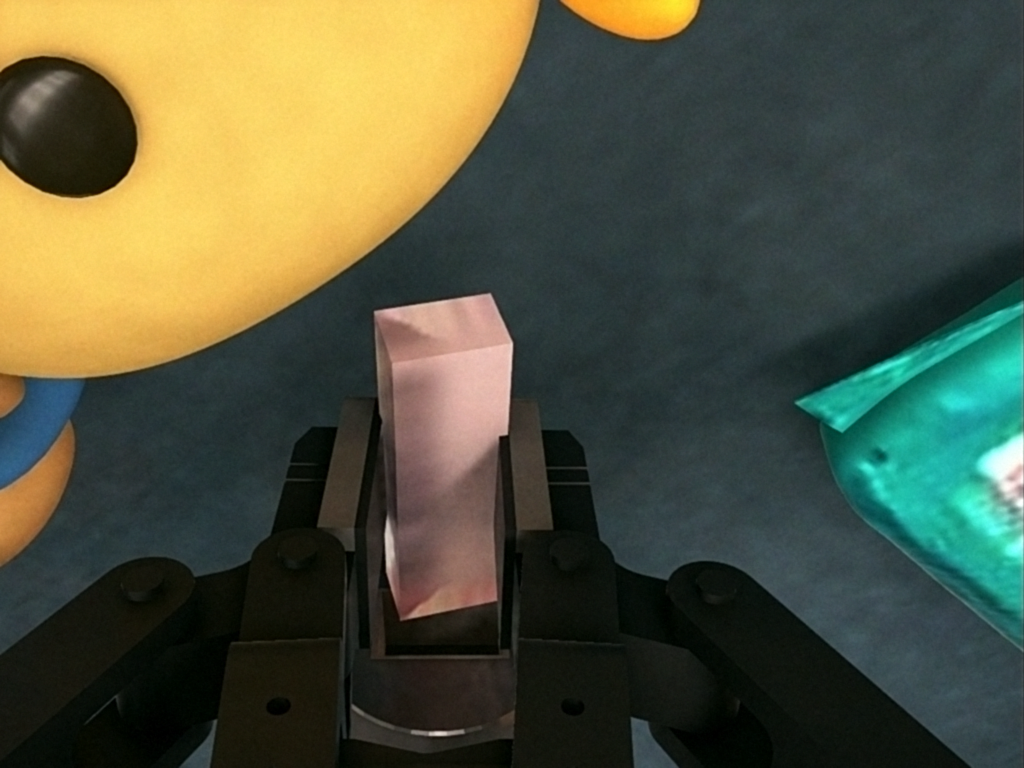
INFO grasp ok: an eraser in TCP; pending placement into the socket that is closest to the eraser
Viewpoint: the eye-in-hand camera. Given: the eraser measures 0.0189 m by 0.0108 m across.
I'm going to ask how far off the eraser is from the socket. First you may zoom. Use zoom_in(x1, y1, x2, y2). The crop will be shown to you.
zoom_in(200, 298, 670, 768)
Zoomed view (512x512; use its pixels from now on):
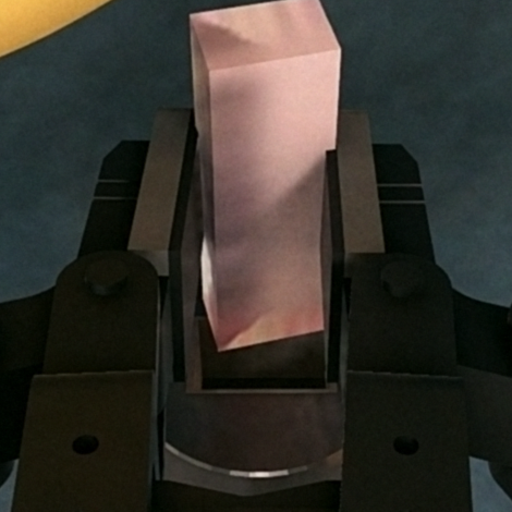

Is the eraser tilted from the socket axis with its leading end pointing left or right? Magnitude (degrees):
Left, 1°

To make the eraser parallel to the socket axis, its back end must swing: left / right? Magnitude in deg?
Left, 1°
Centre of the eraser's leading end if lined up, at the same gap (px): [262, 343]

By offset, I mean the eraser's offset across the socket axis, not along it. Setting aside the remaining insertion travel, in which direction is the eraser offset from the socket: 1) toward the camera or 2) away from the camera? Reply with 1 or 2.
2
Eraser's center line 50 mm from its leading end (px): [267, 117]
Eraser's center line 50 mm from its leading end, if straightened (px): [260, 91]
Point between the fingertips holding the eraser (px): [261, 186]
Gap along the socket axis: 2.7 mm
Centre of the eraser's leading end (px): [264, 315]

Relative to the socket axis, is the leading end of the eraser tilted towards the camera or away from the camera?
Away
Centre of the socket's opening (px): [262, 353]
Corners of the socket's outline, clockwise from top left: [197, 319], [328, 319], [329, 388], [192, 389]

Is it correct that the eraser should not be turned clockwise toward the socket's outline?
No

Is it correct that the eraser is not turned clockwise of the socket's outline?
Yes

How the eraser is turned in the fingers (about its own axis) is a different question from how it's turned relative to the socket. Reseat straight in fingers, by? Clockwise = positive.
+16°

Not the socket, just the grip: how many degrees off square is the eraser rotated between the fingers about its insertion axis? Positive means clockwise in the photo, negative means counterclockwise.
-16°
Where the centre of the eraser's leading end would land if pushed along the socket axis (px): [264, 325]
